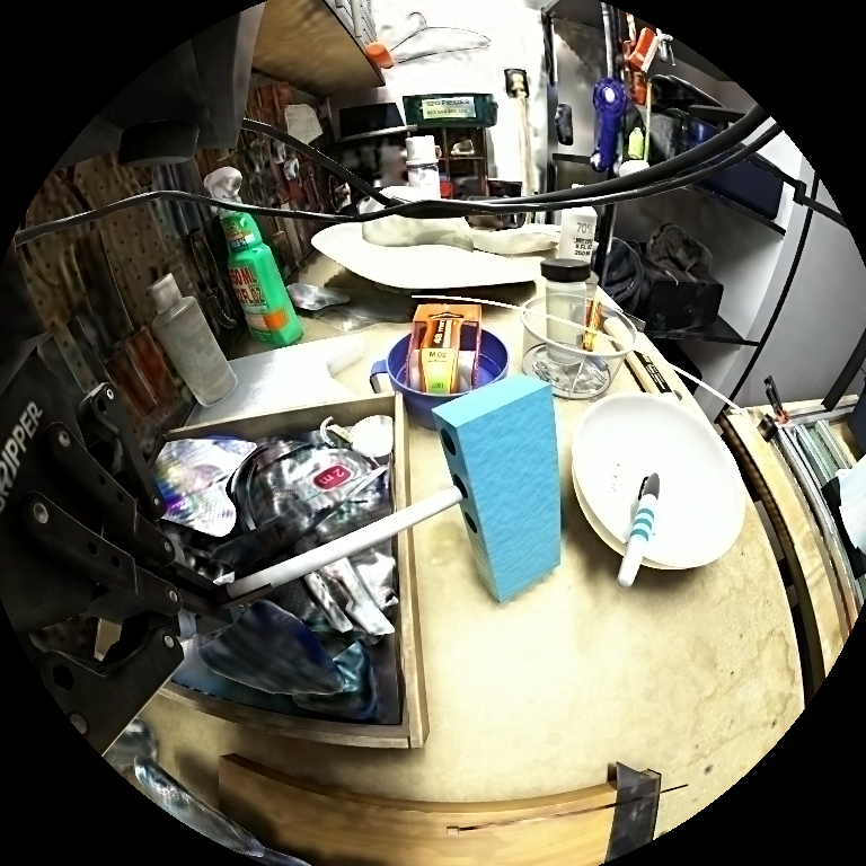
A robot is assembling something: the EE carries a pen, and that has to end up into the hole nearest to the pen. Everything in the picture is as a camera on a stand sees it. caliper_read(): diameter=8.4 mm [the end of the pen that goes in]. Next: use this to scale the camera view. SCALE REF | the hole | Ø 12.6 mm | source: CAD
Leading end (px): (457, 493)
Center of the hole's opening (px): (460, 486)
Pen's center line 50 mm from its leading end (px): (357, 541)
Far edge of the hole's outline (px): (457, 487)
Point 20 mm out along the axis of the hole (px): (421, 505)
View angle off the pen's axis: 70 deg
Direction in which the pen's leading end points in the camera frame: [0.86, -0.36, 0.35]
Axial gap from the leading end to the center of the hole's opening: 2 mm
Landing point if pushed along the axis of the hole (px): (461, 491)
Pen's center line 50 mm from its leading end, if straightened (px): (358, 541)
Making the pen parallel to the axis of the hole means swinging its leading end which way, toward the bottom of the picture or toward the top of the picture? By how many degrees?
0 deg
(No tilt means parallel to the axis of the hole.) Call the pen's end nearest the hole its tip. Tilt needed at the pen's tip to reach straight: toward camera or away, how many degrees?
Toward, 7°
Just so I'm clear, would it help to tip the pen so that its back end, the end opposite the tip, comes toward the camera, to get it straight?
No
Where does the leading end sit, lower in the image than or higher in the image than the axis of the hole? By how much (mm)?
Lower, 2 mm
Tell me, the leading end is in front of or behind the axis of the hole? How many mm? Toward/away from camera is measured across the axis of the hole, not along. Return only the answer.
Behind, 3 mm
